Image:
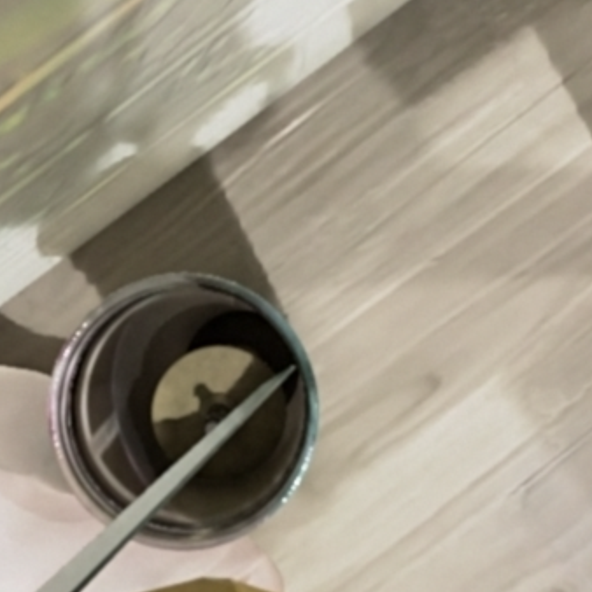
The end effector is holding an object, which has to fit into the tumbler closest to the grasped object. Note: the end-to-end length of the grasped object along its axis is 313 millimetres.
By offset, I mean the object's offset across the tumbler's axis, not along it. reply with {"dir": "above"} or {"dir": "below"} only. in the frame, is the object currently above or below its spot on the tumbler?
{"dir": "above"}
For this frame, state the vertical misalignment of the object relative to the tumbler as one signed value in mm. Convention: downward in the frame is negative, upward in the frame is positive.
+12.7 mm
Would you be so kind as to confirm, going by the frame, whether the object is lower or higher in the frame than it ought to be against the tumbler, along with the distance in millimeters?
Higher, 12.7 mm
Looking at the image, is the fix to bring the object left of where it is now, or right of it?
The fix is to bring it left.
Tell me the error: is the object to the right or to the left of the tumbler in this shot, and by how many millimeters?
To the right, 34.2 millimeters
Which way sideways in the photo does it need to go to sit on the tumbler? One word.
left
